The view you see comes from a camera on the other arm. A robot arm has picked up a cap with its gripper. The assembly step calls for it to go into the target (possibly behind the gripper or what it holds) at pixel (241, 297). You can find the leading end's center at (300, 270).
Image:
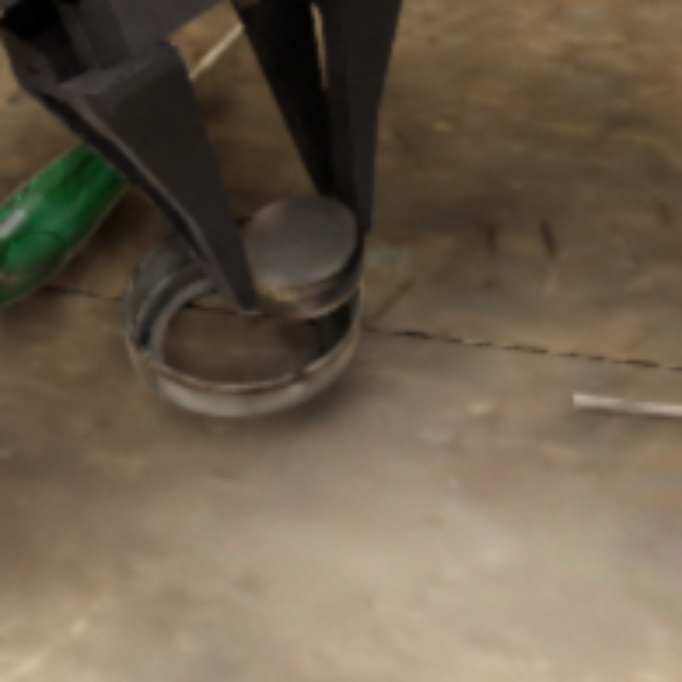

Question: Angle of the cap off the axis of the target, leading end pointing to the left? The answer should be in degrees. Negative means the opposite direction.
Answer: -7

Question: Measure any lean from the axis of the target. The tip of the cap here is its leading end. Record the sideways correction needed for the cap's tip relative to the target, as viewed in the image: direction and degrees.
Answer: Left, 7°

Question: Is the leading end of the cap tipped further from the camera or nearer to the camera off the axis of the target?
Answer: Further

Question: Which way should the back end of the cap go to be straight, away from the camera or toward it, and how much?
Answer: Away from the camera, 6 degrees.
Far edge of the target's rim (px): (247, 217)
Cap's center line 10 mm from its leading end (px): (297, 243)
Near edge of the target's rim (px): (235, 383)
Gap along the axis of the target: 10.1 mm
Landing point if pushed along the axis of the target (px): (298, 299)
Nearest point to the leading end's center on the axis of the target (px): (242, 268)
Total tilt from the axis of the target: 10°
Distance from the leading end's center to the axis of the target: 14.4 mm
